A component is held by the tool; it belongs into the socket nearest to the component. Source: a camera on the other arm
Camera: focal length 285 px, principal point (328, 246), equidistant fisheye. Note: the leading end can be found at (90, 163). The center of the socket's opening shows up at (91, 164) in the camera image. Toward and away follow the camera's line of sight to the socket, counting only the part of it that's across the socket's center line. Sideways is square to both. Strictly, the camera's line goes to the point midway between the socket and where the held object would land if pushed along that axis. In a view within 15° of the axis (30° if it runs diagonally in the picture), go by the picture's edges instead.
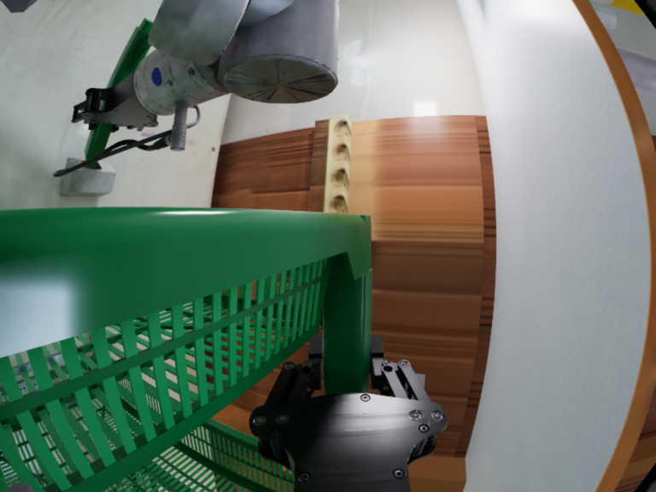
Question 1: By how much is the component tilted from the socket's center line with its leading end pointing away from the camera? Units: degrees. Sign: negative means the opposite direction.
14

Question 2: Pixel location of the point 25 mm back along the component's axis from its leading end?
(95, 147)

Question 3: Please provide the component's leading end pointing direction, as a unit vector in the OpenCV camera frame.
[-0.64, 0.66, 0.39]

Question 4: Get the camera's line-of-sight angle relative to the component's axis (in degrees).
57

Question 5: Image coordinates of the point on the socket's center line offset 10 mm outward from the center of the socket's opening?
(93, 157)

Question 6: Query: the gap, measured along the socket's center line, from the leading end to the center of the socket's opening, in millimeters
5.2

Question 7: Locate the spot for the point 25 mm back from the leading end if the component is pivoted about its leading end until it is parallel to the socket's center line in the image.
(95, 145)

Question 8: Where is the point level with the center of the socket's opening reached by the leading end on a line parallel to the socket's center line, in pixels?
(89, 167)
